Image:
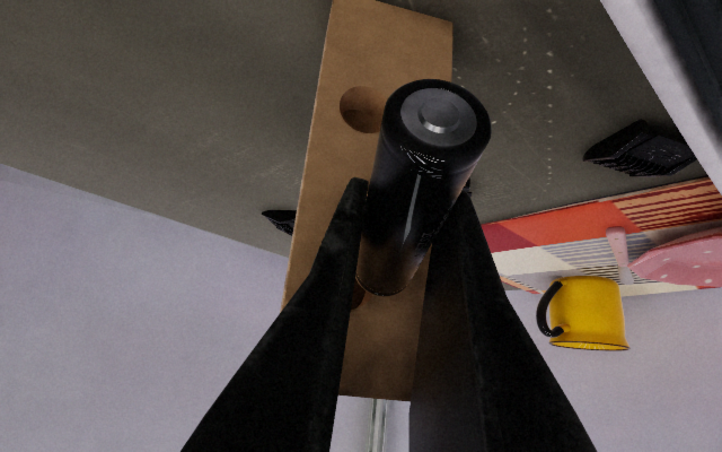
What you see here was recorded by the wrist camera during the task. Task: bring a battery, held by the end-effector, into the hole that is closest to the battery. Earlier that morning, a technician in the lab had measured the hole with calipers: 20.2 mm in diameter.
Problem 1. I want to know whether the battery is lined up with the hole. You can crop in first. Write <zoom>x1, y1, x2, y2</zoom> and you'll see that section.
<zoom>270, 90, 550, 370</zoom>
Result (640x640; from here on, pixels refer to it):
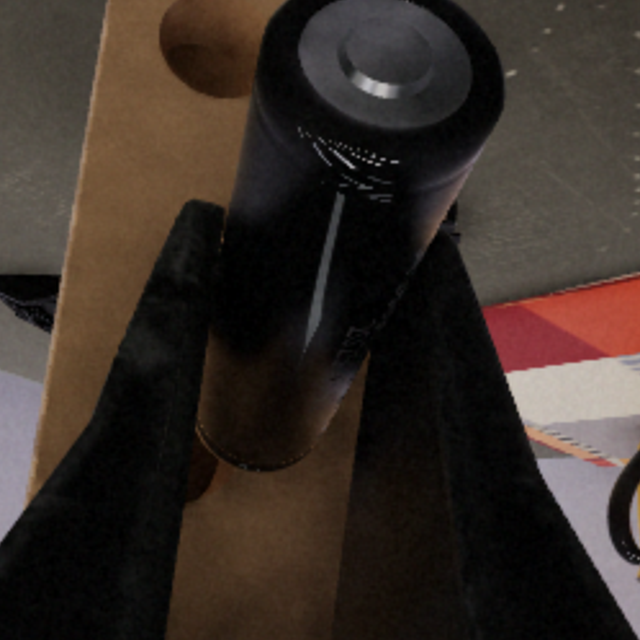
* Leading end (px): (257, 410)
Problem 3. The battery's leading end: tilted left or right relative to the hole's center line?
Right
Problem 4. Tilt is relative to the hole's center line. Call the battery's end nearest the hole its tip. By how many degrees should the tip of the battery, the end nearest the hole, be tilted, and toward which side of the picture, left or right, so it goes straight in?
7.7° to the left
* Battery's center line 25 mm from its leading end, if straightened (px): (320, 364)
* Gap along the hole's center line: 4.9 mm
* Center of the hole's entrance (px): (176, 428)
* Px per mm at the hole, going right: 7.1
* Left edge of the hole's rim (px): (103, 425)
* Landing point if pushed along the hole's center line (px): (248, 417)
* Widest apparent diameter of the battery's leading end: 134 px
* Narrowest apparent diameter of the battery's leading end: 124 px
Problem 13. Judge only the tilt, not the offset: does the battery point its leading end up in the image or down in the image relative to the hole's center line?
Down
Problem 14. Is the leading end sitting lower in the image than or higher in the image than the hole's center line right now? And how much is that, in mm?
2.0 mm higher
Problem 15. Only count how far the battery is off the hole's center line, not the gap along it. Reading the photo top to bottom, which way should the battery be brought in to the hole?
Toward the bottom
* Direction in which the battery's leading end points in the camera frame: [-0.09, 0.47, 0.88]
